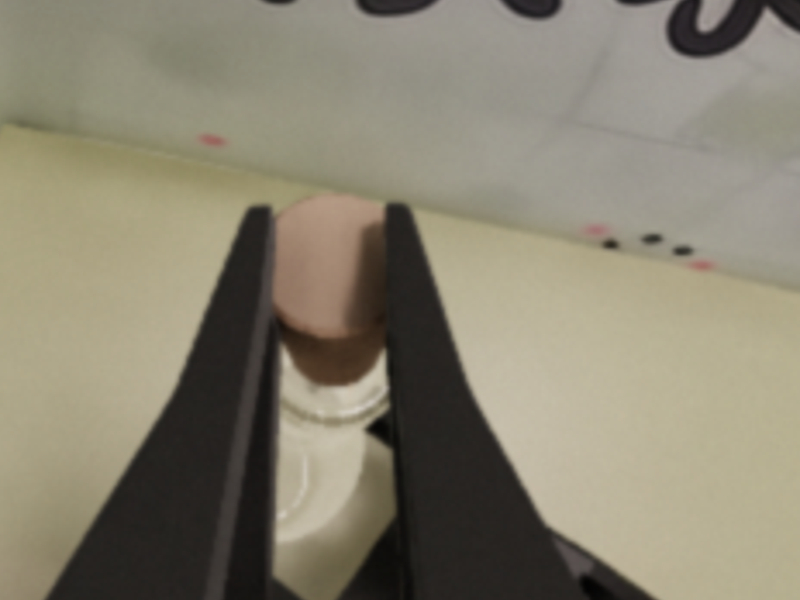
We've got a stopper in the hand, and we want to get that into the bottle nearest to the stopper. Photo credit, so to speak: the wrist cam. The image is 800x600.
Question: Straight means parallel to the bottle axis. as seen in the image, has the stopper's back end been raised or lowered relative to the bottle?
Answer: it's been raised.

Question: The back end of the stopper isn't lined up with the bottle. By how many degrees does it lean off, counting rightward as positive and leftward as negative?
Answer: -8°

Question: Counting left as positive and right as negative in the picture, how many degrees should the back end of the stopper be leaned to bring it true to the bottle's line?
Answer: -8°
